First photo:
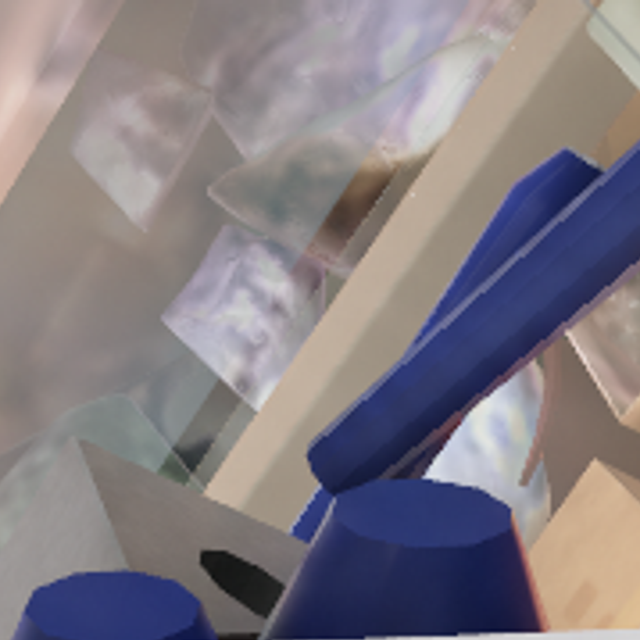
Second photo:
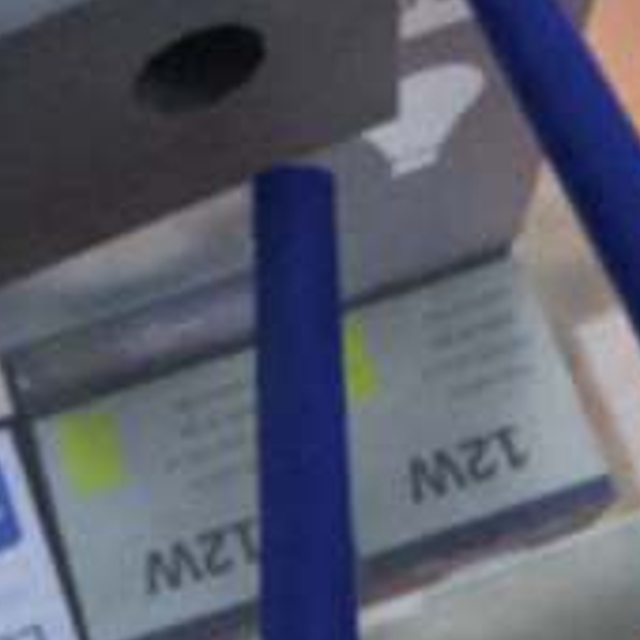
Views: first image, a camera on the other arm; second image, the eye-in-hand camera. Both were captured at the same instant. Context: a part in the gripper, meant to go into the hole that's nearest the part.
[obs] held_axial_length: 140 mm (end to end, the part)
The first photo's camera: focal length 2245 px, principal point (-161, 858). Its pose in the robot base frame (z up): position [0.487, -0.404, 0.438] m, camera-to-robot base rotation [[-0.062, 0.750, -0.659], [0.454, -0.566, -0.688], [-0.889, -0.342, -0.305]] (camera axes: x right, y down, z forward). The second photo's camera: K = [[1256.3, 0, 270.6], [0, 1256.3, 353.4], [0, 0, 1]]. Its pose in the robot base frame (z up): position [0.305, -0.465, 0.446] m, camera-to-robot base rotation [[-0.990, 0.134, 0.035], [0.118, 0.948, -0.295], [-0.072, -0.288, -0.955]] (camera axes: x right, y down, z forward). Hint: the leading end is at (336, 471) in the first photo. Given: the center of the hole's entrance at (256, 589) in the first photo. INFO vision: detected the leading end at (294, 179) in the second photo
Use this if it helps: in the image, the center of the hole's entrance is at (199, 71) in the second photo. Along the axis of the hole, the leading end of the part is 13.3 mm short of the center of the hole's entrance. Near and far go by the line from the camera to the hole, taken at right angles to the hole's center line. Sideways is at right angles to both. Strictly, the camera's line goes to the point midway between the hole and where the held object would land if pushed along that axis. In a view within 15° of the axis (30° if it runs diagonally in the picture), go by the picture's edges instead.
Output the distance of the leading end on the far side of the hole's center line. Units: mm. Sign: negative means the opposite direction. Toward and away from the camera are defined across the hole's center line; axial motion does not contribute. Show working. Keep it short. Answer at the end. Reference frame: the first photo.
The first photo: leading end at (336, 471), hole at (256, 589)
The second photo: leading end at (294, 179), hole at (199, 71)
Let g be the gap along the axis, d the offset away from the first photo's camera, and s the offset to the right in the first photo
s ≈ 0.1 mm
In the first photo it looks 14.1 mm out along the axis: 0.96 g + 0.3 d = 14.1
In the second photo it looks 3.8 mm across the axis (right is positive): 0.85 d - 0.52 s = 3.8
Solving: g = 13.3 mm, d = 4.5 mm
Answer: 4.5
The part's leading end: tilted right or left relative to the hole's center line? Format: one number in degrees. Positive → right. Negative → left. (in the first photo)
-13
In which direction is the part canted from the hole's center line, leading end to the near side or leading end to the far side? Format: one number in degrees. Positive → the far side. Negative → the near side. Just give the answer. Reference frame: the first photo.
18
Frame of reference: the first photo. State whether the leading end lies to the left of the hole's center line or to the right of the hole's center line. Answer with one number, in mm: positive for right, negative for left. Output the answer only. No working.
0.1
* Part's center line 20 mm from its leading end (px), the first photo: (479, 346)
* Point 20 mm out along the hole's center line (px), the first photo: (367, 423)
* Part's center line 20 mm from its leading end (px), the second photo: (301, 387)
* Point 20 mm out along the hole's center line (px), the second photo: (281, 248)
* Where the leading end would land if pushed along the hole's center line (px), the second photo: (240, 65)
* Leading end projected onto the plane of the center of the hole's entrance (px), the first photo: (264, 578)
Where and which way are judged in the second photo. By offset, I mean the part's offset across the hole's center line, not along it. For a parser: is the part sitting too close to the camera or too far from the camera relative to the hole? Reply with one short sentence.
It is too far from the camera.
